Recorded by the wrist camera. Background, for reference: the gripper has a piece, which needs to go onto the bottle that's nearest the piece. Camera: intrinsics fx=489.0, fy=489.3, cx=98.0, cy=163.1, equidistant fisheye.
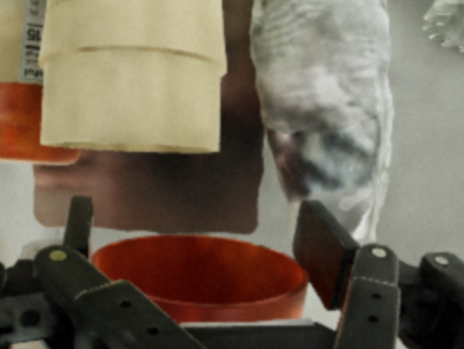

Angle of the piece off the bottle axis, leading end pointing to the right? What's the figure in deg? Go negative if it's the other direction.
0.9

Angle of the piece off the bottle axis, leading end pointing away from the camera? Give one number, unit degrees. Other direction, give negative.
-7.5

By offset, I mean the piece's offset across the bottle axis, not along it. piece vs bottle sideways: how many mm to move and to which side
26.6 mm, left

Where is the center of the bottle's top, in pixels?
[130, 148]

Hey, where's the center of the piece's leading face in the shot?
[199, 262]

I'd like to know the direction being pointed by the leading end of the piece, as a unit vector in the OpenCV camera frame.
[0.04, -0.99, -0.12]

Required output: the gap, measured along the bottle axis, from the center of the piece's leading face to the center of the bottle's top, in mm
38.6 mm

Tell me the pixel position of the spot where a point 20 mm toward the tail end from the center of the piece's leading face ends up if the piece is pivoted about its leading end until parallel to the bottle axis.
[195, 319]

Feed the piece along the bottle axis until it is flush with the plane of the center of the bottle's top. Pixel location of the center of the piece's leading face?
[205, 147]
